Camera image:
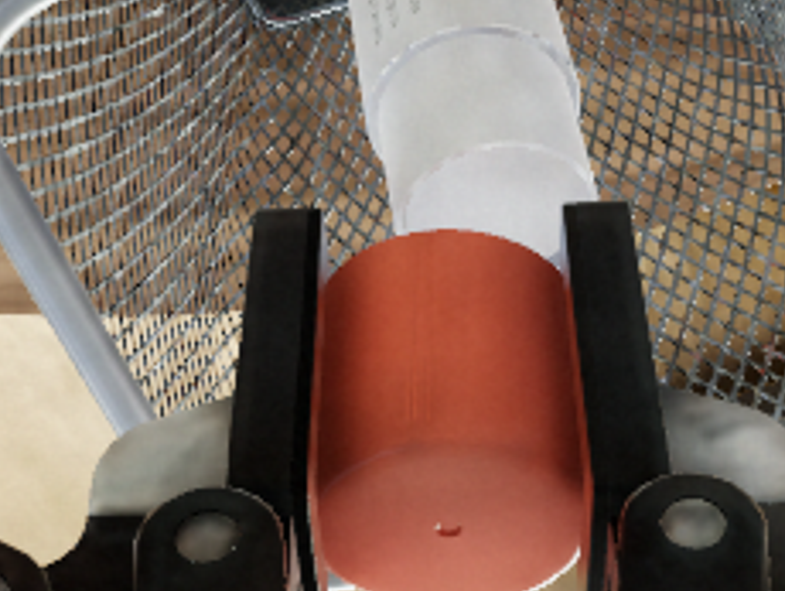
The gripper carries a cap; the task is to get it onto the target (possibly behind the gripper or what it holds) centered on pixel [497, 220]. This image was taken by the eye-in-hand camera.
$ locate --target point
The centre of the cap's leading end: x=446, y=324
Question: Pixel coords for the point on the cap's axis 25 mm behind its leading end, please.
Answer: x=449, y=523
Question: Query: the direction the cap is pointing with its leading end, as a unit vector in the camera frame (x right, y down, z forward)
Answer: [0.03, -0.62, 0.79]
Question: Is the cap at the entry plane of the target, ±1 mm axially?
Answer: No
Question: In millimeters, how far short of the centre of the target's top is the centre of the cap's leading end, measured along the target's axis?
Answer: 20 mm
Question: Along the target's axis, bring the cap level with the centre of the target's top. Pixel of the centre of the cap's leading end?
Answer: x=422, y=189
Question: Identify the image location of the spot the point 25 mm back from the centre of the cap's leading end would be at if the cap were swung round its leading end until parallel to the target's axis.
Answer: x=480, y=521
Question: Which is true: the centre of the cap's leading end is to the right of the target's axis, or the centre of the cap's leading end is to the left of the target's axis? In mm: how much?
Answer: Left, 7 mm
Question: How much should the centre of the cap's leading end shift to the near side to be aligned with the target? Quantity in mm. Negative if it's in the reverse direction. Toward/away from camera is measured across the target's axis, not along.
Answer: -7
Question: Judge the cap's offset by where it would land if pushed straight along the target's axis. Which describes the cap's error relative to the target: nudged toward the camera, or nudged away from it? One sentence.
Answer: It's nudged toward the camera.
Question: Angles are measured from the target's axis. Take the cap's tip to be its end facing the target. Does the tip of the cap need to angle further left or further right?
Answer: Further left
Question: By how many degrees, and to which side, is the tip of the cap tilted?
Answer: 6° to the right
